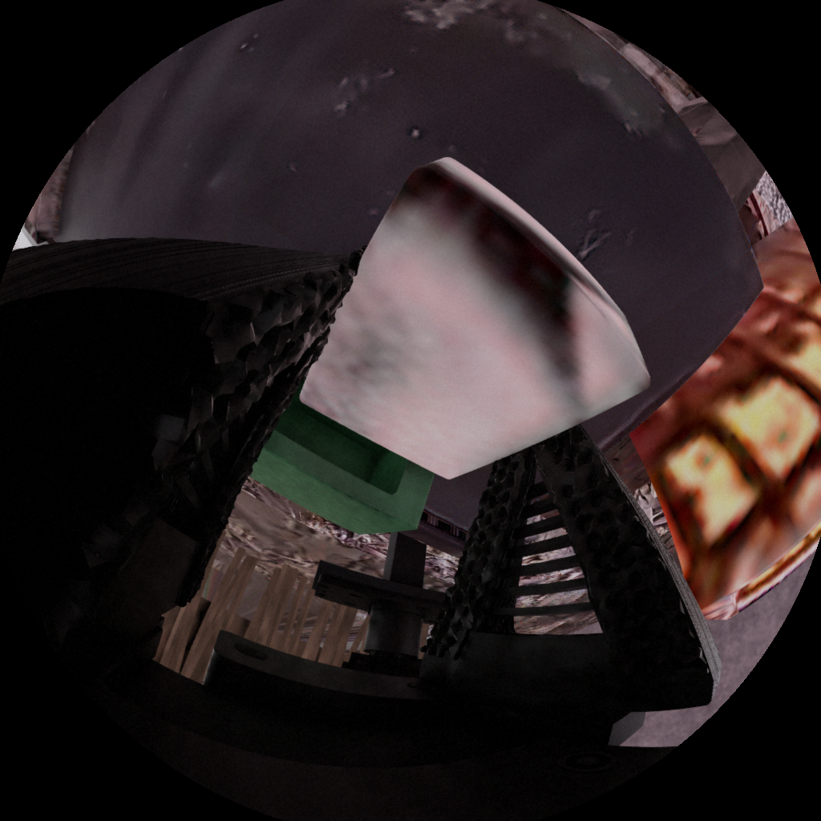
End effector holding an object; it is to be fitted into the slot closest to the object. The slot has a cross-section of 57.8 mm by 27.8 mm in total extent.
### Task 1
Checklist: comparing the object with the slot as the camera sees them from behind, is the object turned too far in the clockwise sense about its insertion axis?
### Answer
No
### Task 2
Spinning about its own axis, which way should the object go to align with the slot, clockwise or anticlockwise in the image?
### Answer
It should go clockwise.
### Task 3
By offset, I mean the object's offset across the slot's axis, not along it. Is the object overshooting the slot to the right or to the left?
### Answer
right
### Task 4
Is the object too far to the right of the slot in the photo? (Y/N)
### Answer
Y
